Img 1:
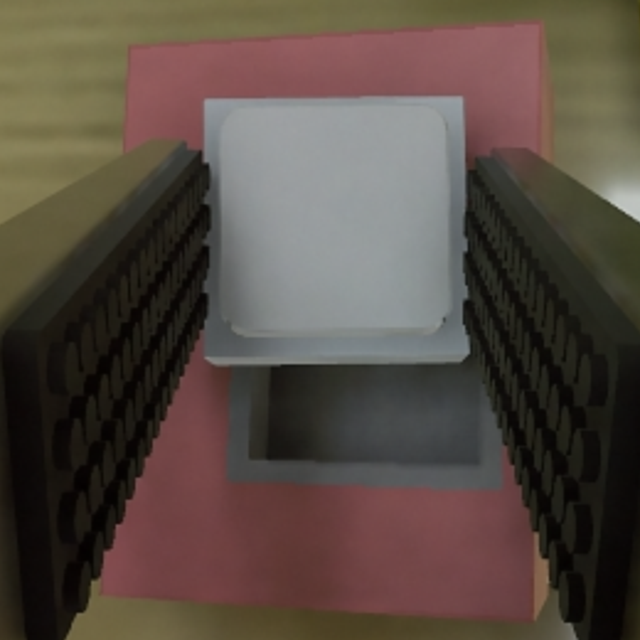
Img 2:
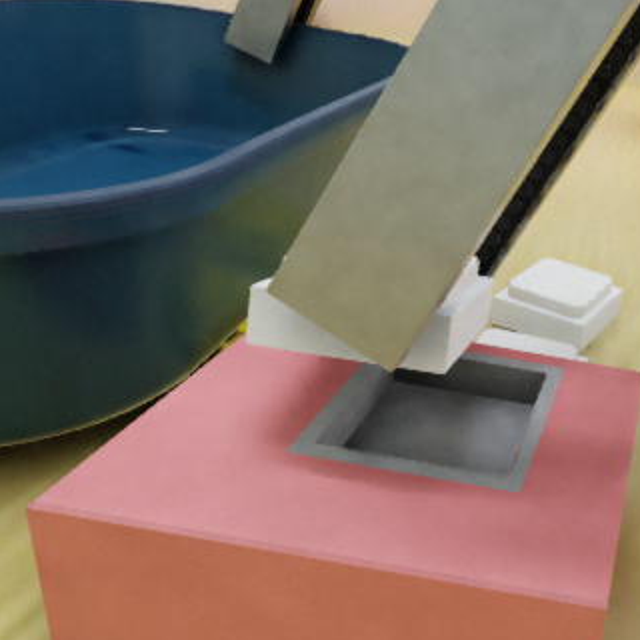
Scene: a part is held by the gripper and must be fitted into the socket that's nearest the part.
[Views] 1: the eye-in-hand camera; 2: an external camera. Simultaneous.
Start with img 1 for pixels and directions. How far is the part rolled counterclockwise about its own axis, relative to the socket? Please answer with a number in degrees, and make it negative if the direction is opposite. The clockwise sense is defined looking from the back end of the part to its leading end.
3

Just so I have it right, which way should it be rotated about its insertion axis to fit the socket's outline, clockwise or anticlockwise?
Clockwise

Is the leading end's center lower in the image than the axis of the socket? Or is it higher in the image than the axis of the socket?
Higher

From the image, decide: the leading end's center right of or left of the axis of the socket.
Left

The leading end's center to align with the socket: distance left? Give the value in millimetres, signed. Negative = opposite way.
-0.6

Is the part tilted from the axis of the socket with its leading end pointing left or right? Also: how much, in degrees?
13° left

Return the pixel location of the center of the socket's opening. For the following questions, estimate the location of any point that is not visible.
(364, 345)

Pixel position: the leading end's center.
(336, 241)

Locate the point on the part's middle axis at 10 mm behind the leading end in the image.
(335, 224)

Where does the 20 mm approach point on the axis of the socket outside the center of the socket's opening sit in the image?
(328, 326)

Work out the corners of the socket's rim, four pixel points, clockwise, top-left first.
(257, 232), (483, 227), (479, 466), (248, 459)

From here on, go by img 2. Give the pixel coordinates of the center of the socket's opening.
(443, 404)

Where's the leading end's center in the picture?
(381, 332)

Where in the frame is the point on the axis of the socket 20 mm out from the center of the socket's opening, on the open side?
(450, 309)

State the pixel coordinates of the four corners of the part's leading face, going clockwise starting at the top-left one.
(244, 344), (331, 299), (488, 324), (444, 375)

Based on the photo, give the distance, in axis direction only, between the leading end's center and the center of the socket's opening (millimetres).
13.5

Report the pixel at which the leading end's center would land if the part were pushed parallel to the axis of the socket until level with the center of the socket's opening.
(379, 396)

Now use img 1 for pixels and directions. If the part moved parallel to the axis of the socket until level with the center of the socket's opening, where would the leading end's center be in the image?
(359, 261)

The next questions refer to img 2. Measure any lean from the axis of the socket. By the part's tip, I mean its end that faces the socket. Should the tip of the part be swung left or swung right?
It should be swung right.
